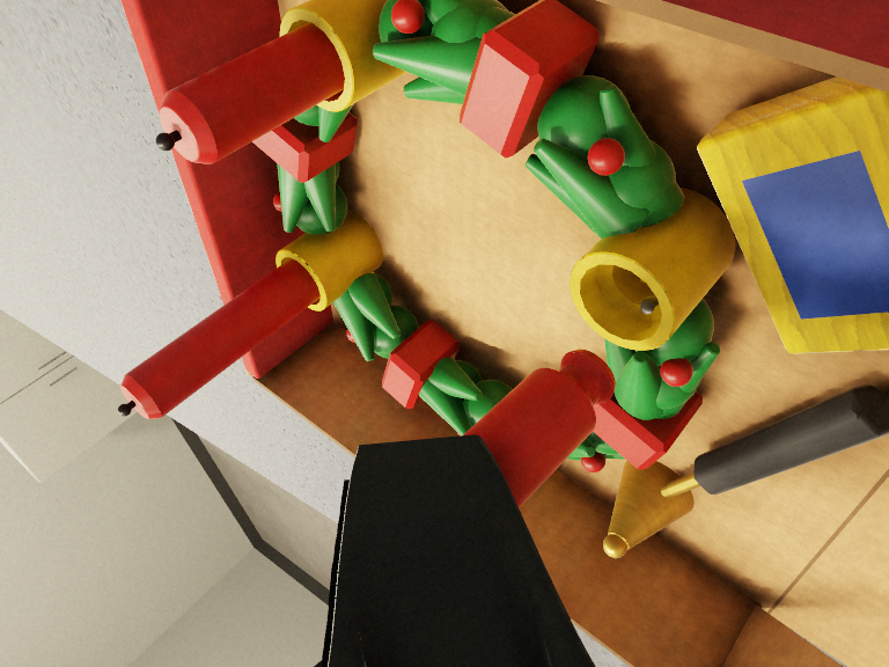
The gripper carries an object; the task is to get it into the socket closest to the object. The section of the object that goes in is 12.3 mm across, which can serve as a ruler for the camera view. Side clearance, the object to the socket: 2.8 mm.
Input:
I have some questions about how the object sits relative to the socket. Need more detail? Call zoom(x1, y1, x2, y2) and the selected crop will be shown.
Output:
zoom(450, 190, 790, 530)
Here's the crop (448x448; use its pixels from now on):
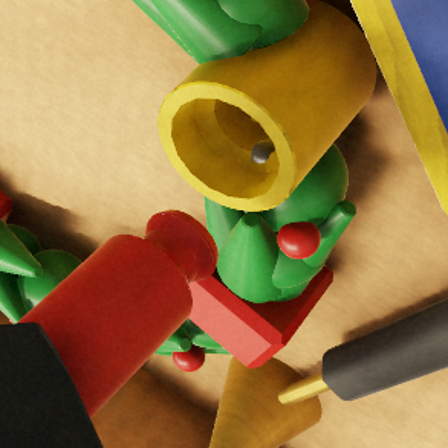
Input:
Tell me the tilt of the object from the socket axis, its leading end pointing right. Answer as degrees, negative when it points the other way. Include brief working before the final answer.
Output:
Leading end at (187, 239)
20 mm back along its center line: (103, 321)
If it were straight, that would be at (111, 325)
The difference has a component of 8.4 px left
At about 7.26 px/mm, that's 8.4 / 7.26 = 1.2 mm
Its rear end leans asin(1.2 / 20) = 3° that way, so its leading end points right
Answer: 3
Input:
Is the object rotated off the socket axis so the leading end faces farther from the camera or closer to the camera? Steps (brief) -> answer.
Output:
Leading end at (187, 239)
20 mm back along its center line: (103, 321)
If it were straight, that would be at (111, 325)
The difference has a component of 2.2 px farther from the camera
At about 3.55 px/mm, that's 2.2 / 3.55 = 0.6 mm
Its rear end leans asin(0.6 / 20) = 2° that way, so its leading end points closer to the camera
Answer: closer
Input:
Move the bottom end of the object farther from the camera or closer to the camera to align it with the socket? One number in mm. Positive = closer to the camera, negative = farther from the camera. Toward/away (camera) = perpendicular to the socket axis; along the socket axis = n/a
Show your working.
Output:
Leading end at (187, 239), socket at (223, 149)
Gap along the axis ≈ 13.6 mm
Pushed straight in, it lands at (234, 187)
Its miss has a component of 21.7 px farther from the camera
Scale that way ≈ 4.31 px/mm
Offset = 21.7 / 4.31 = 5.0 mm
Answer: 5.0
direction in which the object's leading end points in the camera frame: [0.69, -0.55, 0.47]
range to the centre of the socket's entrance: 15.1 cm
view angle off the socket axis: 48 degrees
